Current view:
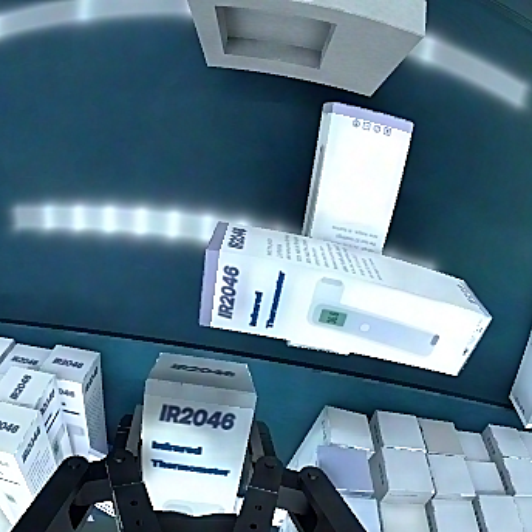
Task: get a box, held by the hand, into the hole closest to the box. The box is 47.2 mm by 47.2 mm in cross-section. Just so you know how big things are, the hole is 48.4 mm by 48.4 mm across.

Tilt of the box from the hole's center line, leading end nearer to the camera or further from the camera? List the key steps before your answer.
If it were straight, the box would be seen about 111° from end-on
It's seen about 107° from end-on
Its rear end leans 111 - 107 = 4° nearer to the camera, so its leading end points further from the camera
So: further
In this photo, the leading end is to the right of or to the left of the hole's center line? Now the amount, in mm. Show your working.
Leading end at (203, 370), hole at (273, 38)
Gap along the axis ≈ 163.2 mm
Pushed straight in, it lands at (260, 35)
Its miss has a component of 13.0 px to the left
Scale that way ≈ 2.26 px/mm
Offset = 13.0 / 2.26 = 5.8 mm
So: 5.8 mm left
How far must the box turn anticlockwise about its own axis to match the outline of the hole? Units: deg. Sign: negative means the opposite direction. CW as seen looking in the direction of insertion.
5
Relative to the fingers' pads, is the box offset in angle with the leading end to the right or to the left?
right
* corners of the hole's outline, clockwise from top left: (214, 5), (337, 24), (319, 69), (223, 54)
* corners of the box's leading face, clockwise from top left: (160, 351), (247, 363), (257, 394), (145, 378)
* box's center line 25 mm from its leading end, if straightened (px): (196, 416)
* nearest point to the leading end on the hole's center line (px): (215, 371)
